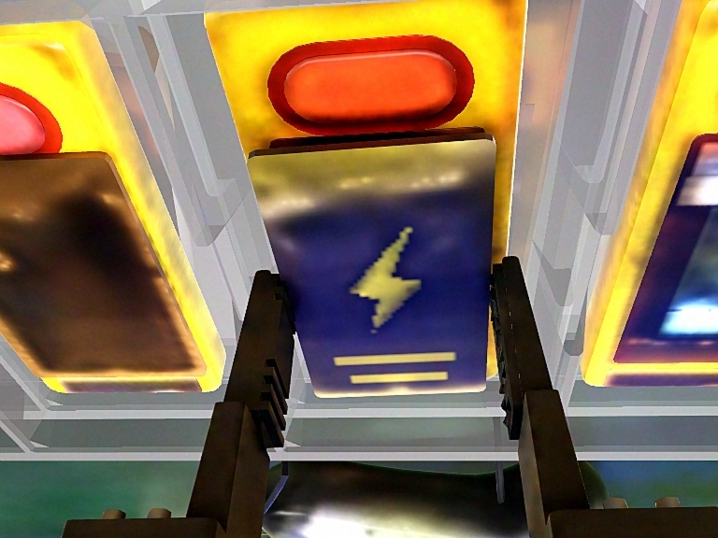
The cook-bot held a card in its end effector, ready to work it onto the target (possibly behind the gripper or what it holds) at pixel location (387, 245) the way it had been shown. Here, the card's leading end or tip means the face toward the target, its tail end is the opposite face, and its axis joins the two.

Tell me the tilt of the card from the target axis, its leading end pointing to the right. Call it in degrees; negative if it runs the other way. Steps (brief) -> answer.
Leading end at [387, 289]
10 mm back along its center line: [387, 323]
If it were straight, that would be at [386, 323]
The difference has a component of 0.7 px to the right
At about 4.4 px/mm, that's 0.7 / 4.4 = 0.2 mm
Its tail end leans asin(0.2 / 10) = 1° that way, so its leading end points to the left
Answer: -1
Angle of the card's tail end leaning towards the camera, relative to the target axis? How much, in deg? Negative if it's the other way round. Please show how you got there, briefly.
Leading end at [387, 289]
10 mm back along its center line: [387, 323]
If it were straight, that would be at [386, 323]
The difference has a component of 0.6 px nearer to the camera
At about 2.59 px/mm, that's 0.6 / 2.59 = 0.2 mm
Its tail end leans asin(0.2 / 10) = 1° that way, so its leading end points further from the camera
Answer: 1
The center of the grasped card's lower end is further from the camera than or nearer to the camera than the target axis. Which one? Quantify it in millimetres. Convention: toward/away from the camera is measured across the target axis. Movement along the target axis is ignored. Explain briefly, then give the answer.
Leading end at [387, 289], target at [387, 245]
Gap along the axis ≈ 10.0 mm
Pushed straight on, it lands at [387, 257]
Its miss has a component of 12.7 px further from the camera
Scale that way ≈ 2.74 px/mm
Offset = 12.7 / 2.74 = 4.6 mm
Answer: Further, 4.6 mm
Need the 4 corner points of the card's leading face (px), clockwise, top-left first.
[245, 150], [495, 131], [485, 385], [316, 392]
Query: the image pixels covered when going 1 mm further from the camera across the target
2.8
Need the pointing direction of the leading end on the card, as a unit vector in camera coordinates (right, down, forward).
[0.02, -0.75, 0.67]
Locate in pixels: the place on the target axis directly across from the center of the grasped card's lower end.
[387, 276]
